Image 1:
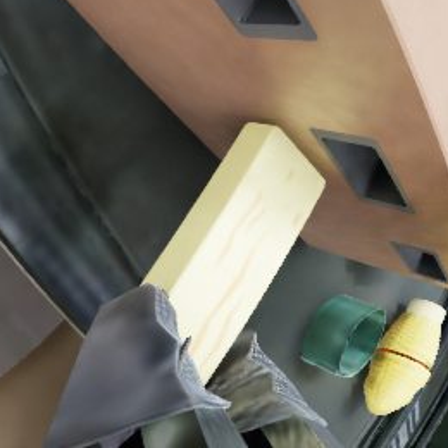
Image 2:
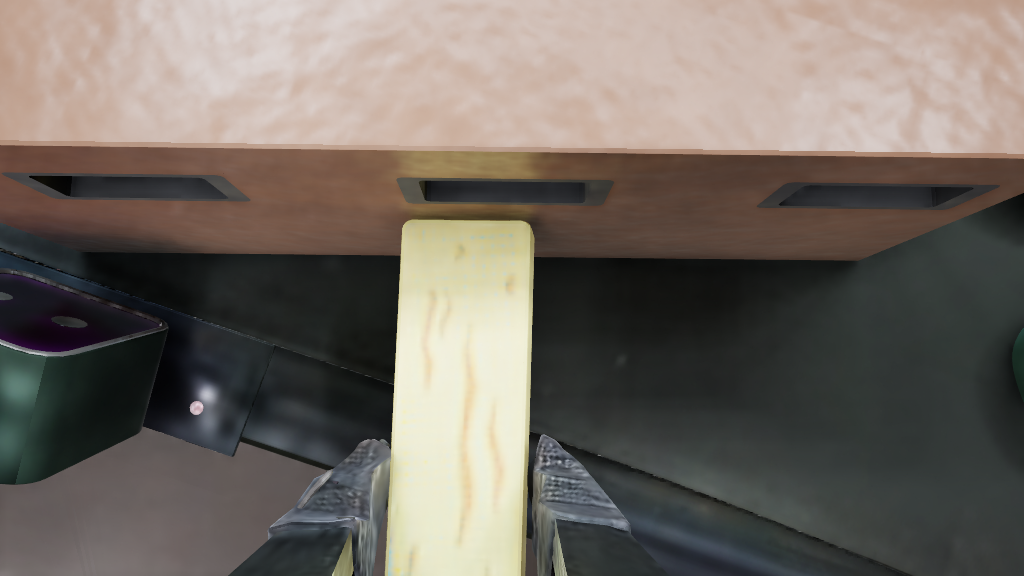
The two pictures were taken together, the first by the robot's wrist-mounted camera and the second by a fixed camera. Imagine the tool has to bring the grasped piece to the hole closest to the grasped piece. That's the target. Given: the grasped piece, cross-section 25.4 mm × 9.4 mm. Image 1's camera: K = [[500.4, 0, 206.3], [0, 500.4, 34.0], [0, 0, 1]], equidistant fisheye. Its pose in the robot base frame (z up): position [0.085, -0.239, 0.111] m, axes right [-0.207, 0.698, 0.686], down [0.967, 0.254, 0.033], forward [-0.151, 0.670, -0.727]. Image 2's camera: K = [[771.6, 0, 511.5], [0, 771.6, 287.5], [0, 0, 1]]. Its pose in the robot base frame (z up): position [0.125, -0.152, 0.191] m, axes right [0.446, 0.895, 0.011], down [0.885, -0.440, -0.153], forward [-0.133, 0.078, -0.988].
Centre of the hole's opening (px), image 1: x=367, y=175
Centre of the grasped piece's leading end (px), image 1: x=289, y=151
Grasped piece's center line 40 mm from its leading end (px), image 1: x=200, y=298
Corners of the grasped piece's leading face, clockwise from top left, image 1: x=247, y=118, x=277, y=123, x=328, y=181, x=300, y=175
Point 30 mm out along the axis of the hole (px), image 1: x=309, y=294
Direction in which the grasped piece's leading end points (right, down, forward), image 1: [0.53, -0.73, 0.43]
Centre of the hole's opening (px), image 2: x=505, y=192
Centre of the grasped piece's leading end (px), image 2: x=469, y=224
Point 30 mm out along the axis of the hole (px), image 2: x=503, y=363
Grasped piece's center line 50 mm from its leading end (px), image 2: x=459, y=482
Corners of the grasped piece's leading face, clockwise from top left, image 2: x=402, y=218, x=531, y=219, x=534, y=229, x=412, y=228
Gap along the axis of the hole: 2 mm
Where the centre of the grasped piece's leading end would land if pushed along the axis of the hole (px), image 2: x=469, y=216
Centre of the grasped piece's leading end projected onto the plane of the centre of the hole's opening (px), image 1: x=292, y=146
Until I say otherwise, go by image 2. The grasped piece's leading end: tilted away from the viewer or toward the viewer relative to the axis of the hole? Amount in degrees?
Toward, 1.3°
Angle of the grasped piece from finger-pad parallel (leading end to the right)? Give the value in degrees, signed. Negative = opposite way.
0.1
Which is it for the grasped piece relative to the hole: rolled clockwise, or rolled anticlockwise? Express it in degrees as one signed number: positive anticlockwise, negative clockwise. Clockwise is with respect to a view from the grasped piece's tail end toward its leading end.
6.3
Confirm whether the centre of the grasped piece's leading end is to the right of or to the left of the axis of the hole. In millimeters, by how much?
Left, 7 mm
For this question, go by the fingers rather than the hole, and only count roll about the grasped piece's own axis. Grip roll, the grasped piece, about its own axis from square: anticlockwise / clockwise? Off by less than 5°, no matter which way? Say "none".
Anticlockwise
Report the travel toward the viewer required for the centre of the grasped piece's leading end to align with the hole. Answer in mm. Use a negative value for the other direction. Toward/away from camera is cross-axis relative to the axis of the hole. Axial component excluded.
18
